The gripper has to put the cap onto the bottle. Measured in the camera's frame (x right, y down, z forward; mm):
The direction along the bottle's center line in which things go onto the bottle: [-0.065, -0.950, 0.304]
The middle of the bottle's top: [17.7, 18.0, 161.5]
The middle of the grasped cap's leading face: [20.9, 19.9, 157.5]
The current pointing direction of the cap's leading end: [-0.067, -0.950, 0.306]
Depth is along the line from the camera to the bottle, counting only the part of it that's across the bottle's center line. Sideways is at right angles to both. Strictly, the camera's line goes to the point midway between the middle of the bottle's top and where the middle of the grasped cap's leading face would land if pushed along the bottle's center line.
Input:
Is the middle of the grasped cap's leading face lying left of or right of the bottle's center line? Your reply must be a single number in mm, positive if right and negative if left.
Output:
3

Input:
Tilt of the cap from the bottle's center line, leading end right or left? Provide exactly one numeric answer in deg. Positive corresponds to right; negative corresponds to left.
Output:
0

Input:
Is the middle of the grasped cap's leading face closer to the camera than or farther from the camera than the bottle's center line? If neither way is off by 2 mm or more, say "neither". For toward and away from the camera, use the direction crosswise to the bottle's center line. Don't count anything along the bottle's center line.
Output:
Closer

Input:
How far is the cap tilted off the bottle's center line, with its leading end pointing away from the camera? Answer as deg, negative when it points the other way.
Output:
0
